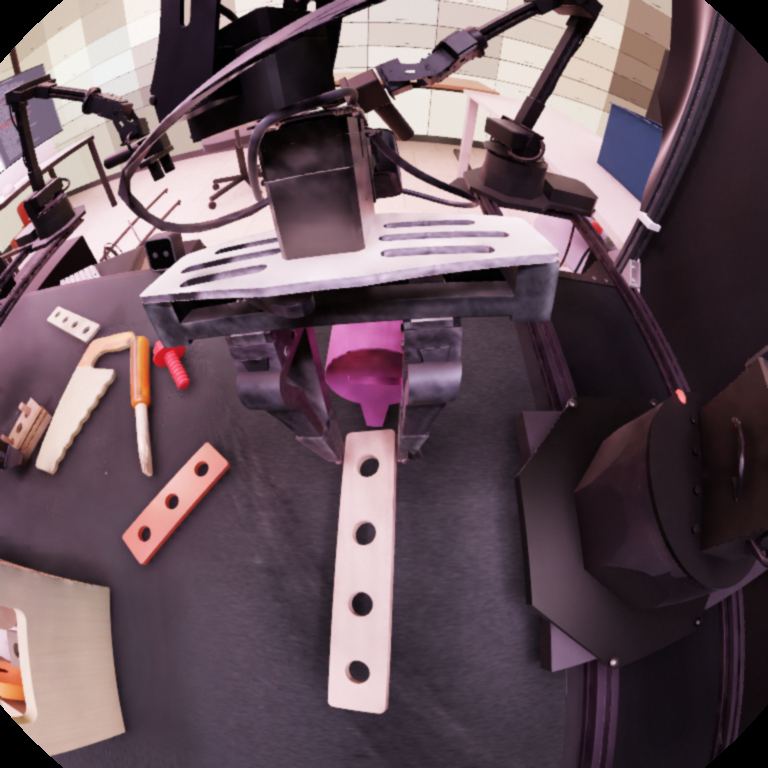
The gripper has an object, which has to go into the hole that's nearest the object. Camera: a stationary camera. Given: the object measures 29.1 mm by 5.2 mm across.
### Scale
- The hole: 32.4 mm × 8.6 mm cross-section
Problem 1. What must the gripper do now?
Twist the object 18 deg clockwise, as seen from its tail end. Then slide it straight in.

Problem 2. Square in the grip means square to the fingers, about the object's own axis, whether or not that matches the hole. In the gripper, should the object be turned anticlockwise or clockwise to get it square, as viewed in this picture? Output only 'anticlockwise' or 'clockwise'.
clockwise

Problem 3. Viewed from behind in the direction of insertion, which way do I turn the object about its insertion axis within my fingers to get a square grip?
Clockwise

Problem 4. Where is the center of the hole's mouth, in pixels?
[374, 380]

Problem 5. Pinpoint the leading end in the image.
[371, 432]

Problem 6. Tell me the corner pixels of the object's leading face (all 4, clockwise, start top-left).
[346, 432], [394, 428], [396, 432], [350, 436]

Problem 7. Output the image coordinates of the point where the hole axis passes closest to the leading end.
[372, 431]

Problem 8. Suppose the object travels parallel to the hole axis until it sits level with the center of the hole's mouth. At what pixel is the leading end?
[374, 381]
